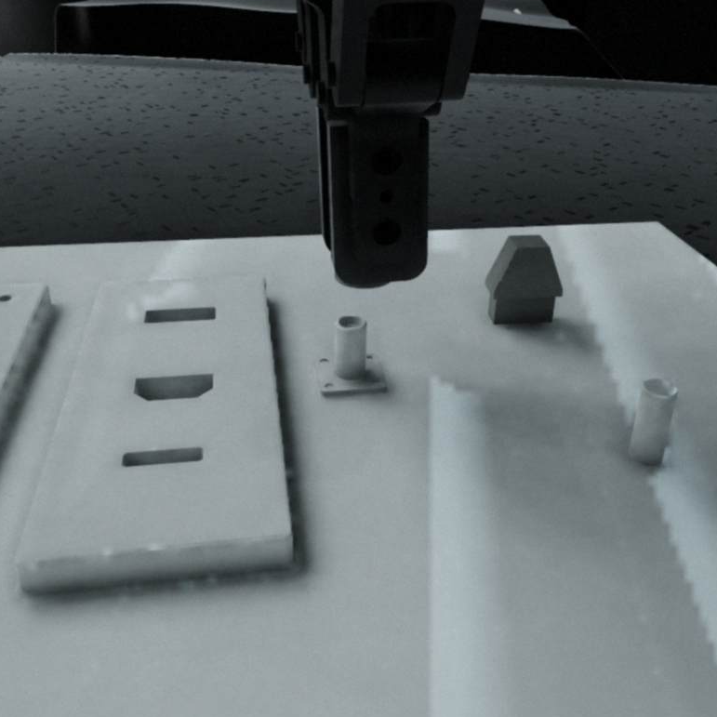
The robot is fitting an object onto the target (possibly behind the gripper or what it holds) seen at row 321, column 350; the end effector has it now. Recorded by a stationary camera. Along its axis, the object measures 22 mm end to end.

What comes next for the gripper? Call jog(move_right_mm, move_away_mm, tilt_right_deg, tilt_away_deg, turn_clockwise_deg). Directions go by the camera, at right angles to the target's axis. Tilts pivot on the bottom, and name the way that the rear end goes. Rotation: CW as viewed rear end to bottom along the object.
jog(-3.1, 0.1, 1, -4, 0)
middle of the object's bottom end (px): (363, 278)
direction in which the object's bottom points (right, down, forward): [-0.01, 0.93, 0.37]
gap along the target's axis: 12.6 mm
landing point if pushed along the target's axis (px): (362, 322)
